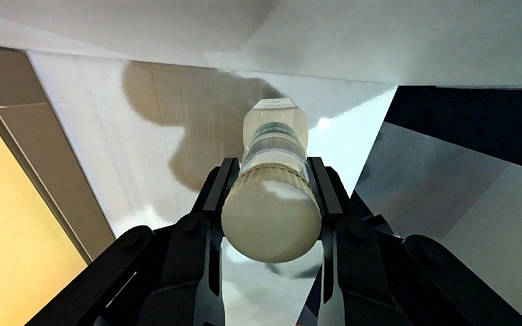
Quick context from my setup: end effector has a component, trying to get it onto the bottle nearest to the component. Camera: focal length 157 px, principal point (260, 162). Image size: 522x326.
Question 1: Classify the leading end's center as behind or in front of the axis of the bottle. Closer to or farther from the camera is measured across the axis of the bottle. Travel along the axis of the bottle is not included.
Behind

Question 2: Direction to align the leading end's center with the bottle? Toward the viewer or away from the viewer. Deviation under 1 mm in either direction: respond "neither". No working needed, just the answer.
Toward
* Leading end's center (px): (271, 200)
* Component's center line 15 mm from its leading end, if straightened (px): (270, 224)
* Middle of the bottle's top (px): (274, 181)

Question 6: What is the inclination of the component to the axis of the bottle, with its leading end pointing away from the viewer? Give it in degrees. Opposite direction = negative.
+9

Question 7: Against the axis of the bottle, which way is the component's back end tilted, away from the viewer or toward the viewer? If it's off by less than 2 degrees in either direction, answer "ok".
Toward
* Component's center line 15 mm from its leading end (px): (270, 219)
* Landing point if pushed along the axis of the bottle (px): (271, 191)

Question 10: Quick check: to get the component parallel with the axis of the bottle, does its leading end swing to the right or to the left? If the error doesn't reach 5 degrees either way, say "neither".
neither
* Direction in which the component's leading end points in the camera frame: [0.09, -0.30, 0.95]
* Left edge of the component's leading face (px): (231, 199)
